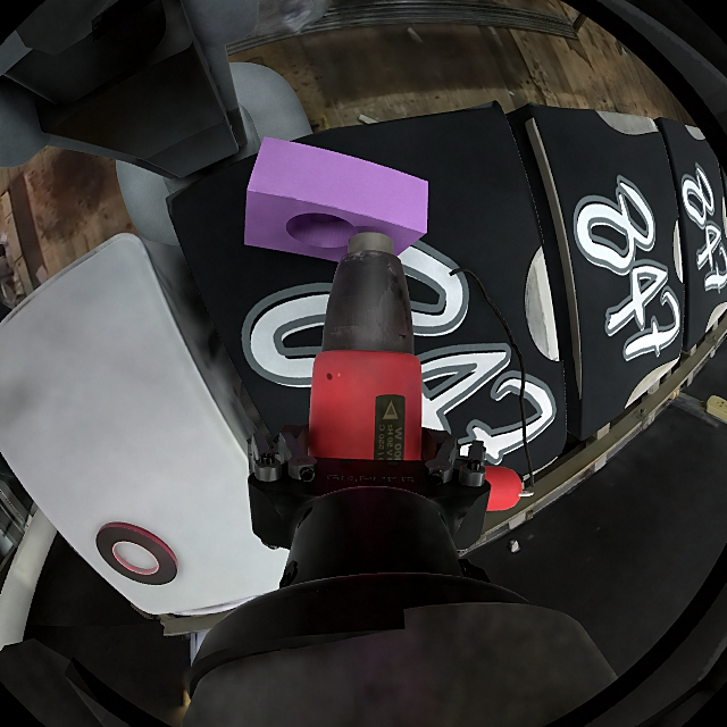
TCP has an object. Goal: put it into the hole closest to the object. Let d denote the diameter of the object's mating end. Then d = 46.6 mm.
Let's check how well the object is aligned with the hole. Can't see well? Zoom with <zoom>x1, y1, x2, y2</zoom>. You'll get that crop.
<zoom>200, 190, 540, 530</zoom>
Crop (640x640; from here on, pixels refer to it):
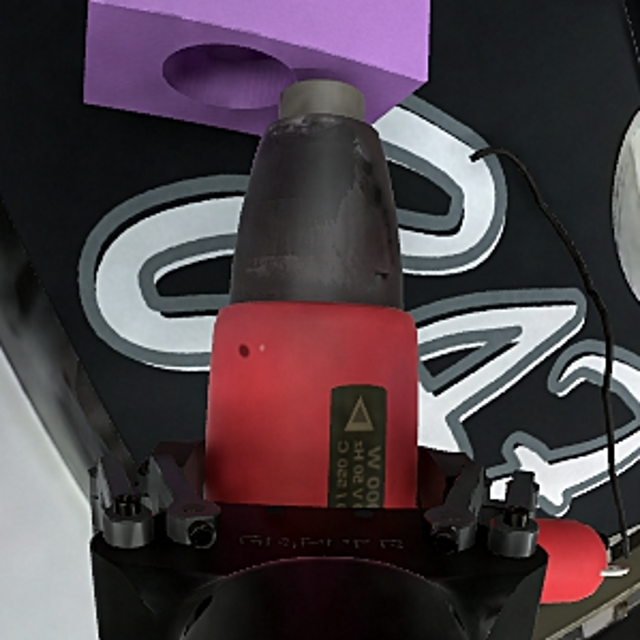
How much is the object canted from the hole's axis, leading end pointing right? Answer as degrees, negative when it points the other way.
-4
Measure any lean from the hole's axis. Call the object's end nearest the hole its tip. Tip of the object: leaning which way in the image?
Left
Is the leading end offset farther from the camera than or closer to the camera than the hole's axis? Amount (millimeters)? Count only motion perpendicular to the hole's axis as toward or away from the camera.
5.0 mm closer
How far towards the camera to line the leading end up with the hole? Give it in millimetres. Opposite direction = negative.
-5.0
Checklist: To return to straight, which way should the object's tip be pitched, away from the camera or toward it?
The tip should be pitched 2° away from the camera.
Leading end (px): (322, 96)
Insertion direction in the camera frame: [0.10, -0.99, 0.11]
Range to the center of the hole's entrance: 24.8 cm
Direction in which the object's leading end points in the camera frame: [0.03, -1.00, 0.06]
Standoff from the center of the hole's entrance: 5.5 mm
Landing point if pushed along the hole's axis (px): (323, 84)
